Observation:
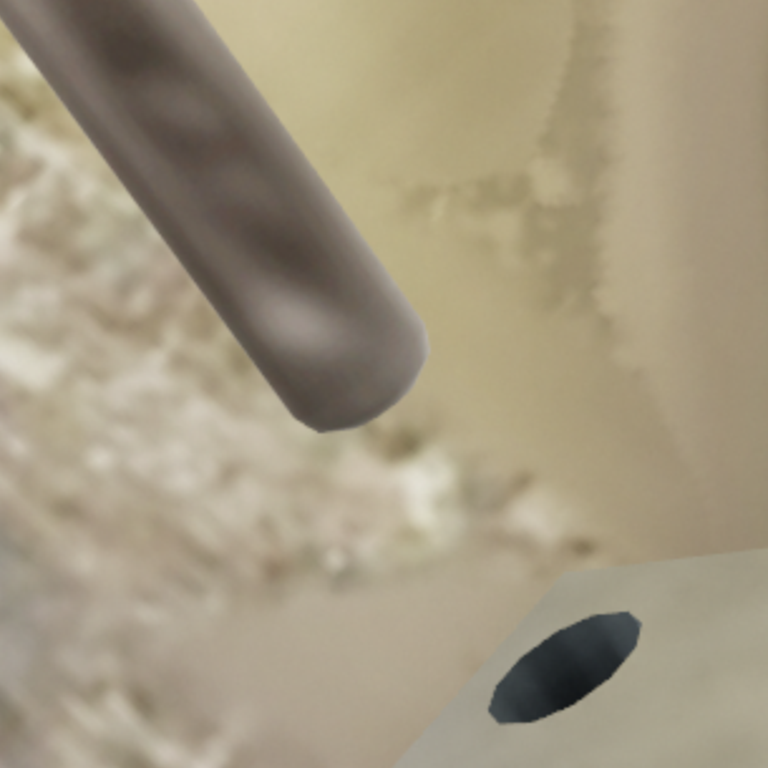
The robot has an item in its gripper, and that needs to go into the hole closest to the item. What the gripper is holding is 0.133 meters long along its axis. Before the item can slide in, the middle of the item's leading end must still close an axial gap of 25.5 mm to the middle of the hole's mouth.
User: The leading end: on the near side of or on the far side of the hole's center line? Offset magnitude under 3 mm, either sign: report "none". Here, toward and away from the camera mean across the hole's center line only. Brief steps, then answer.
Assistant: Leading end at (388, 408), hole at (564, 667)
Gap along the axis ≈ 25.5 mm
Pushed straight in, it lands at (567, 668)
Its miss has a component of 2.8 px to the near side
Scale that way ≈ 5.08 px/mm
Offset = 2.8 / 5.08 = 0.6 mm
Answer: none
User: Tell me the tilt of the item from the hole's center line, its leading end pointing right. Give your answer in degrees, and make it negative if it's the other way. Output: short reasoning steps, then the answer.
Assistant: Leading end at (388, 408)
30 mm back along its center line: (142, 80)
If it were straight, that would be at (156, 73)
The difference has a component of 15.4 px left
At about 13.98 px/mm, that's 15.4 / 13.98 = 1.1 mm
Its back end leans asin(1.1 / 30) = 2° that way, so its leading end points right
Answer: 2
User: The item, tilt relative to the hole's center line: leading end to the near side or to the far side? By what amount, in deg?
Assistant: Near side, 6°
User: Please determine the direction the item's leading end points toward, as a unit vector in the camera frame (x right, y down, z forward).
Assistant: [0.59, 0.79, 0.20]
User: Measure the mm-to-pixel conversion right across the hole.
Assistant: 12.8
